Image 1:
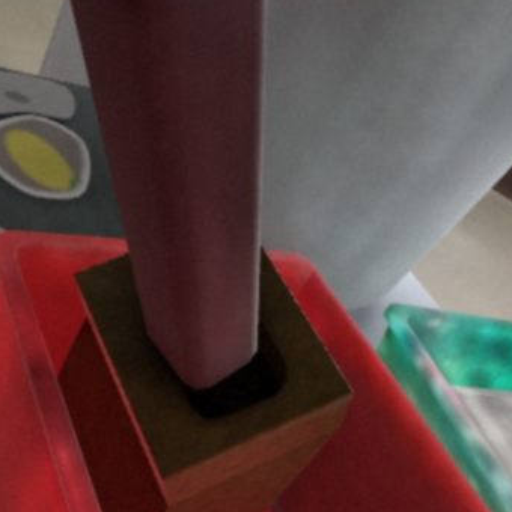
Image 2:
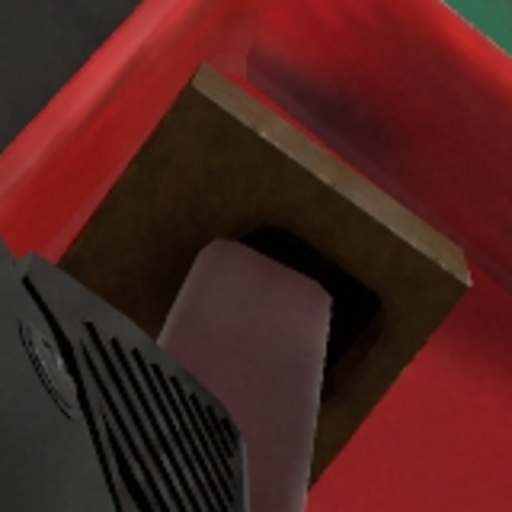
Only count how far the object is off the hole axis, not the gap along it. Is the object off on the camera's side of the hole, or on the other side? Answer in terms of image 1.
the other side
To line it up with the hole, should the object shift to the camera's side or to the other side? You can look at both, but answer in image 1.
the camera's side
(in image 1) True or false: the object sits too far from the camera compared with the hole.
True
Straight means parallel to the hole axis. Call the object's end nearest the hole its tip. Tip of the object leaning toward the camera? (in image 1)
Yes
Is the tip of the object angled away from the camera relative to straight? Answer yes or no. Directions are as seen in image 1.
no
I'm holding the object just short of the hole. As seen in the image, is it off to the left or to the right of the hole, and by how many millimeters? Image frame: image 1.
To the left, 4 mm
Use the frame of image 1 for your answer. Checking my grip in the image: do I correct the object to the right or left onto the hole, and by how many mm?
Right, 4 mm
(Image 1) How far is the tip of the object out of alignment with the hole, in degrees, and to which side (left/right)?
2 degrees, right
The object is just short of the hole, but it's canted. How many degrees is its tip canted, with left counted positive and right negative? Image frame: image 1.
-2°
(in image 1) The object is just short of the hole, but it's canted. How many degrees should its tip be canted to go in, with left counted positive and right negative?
+2°
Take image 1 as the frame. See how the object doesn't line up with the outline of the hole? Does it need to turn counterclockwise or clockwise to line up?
clockwise
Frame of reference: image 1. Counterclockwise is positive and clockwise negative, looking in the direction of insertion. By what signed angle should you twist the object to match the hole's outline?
-10°
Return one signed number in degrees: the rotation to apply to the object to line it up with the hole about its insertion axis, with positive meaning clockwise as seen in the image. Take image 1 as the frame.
10
